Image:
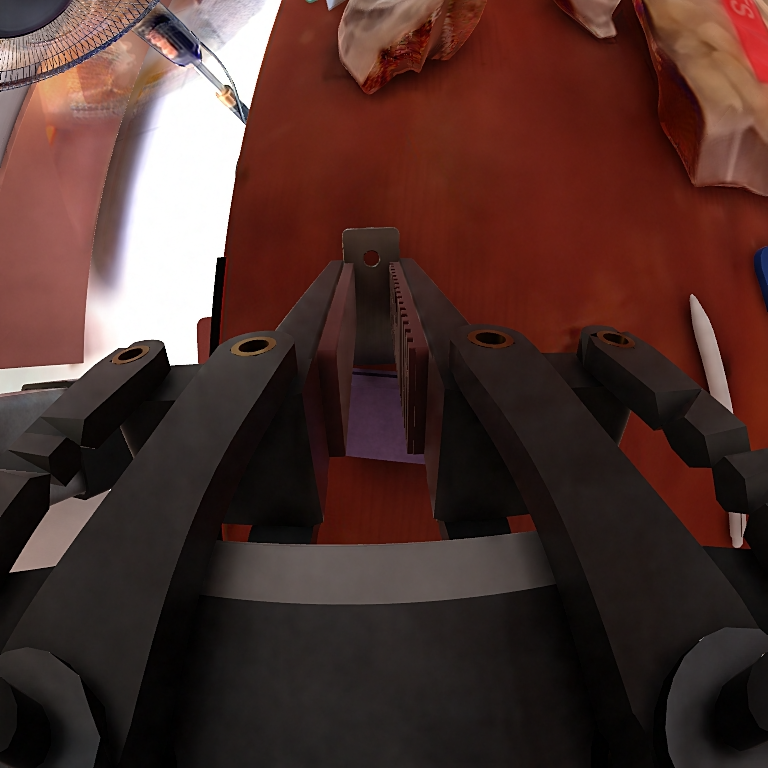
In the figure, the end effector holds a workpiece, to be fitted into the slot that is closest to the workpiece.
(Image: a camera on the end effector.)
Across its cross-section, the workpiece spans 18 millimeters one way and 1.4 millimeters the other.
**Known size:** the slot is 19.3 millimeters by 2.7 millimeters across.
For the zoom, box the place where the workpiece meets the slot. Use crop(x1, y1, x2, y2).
crop(260, 210, 520, 470)
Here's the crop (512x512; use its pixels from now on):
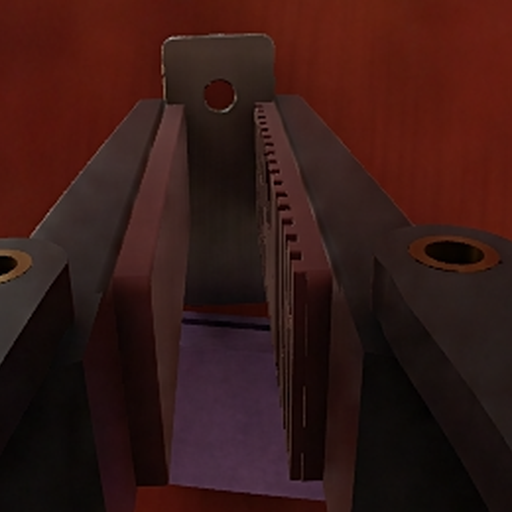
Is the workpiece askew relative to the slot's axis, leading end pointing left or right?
Right
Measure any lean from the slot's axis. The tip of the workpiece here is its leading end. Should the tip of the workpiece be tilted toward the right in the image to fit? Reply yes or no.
no
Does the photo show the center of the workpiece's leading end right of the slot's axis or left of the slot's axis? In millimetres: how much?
Left, 1 mm
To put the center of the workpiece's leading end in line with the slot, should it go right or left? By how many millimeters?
Right, 1 mm
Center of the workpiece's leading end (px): (227, 303)
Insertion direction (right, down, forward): [-0.02, 0.91, 0.42]
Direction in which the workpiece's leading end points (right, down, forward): [0.03, 0.87, 0.49]
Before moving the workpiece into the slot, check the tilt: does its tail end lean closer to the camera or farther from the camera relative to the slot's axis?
Closer
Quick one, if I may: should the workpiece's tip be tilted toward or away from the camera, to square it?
Toward
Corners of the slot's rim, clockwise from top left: (178, 317), (285, 326), (283, 332), (175, 323)
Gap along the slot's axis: 2 mm
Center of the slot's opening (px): (230, 324)
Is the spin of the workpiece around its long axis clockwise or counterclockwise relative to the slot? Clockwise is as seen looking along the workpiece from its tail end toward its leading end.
Counterclockwise
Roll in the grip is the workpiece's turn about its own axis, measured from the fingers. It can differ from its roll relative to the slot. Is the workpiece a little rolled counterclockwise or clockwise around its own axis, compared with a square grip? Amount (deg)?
Counterclockwise, 2°
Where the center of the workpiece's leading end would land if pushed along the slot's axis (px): (227, 313)
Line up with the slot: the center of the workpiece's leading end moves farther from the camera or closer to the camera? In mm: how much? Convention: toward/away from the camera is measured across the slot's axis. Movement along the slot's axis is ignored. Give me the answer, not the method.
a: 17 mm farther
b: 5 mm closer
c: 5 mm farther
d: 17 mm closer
b
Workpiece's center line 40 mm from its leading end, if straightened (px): (231, 80)
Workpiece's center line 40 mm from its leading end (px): (219, 83)
